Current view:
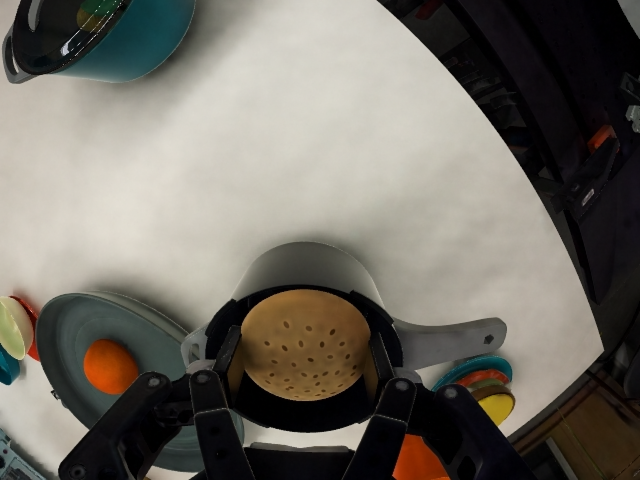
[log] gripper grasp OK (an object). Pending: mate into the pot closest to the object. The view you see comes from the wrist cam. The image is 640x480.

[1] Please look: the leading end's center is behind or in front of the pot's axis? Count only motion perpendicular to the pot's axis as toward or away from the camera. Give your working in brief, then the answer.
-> Leading end at (304, 344), pot at (303, 373)
Gap along the axis ≈ 4.3 mm
Pushed straight in, it lands at (305, 339)
Its miss has a component of 34.4 px toward the viewer
Scale that way ≈ 1.4 px/mm
Offset = 34.4 / 1.4 = 24.6 mm
Answer: In front

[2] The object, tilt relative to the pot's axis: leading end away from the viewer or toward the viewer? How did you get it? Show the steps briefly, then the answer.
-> If it were straight, the object would be seen about 37° from end-on
It's seen about 42° from end-on
Its rear end leans 42 - 37 = 5° away from the viewer, so its leading end points toward the viewer
Answer: Toward

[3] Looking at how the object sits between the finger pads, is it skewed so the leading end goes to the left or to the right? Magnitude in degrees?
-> Right, 2 degrees

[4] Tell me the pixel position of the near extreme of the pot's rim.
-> (308, 287)

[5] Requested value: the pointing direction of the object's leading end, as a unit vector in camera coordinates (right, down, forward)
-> [0.02, -0.38, 0.92]

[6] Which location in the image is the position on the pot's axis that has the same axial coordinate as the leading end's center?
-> (302, 378)

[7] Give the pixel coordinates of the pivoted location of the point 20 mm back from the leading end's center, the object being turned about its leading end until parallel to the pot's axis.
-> (303, 369)
